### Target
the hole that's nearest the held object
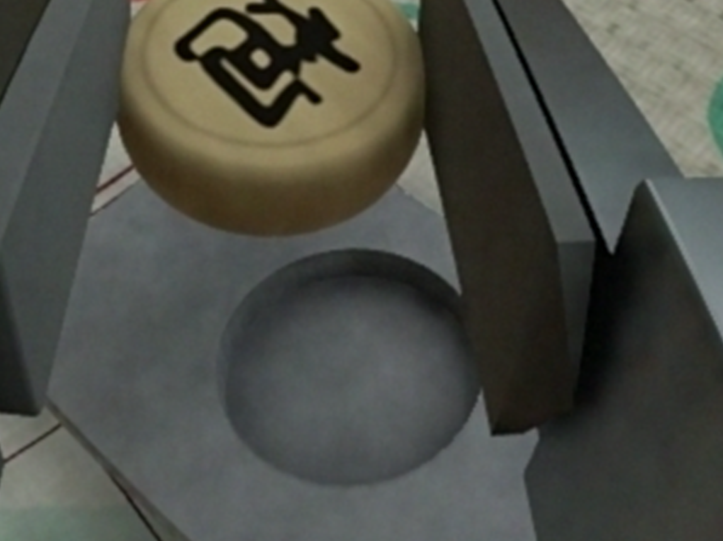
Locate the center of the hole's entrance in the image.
[349, 359]
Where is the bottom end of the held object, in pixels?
[269, 128]
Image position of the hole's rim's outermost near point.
[372, 484]
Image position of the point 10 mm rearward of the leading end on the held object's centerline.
[271, 54]
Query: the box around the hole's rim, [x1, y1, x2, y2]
[215, 248, 484, 485]
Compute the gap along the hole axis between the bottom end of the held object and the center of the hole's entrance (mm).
25.8
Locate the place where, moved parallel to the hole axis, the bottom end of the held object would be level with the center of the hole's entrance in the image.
[298, 269]
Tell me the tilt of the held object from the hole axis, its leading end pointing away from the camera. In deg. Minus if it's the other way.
2
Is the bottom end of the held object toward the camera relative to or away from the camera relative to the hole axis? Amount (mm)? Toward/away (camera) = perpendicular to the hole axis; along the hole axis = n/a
12.9 mm away
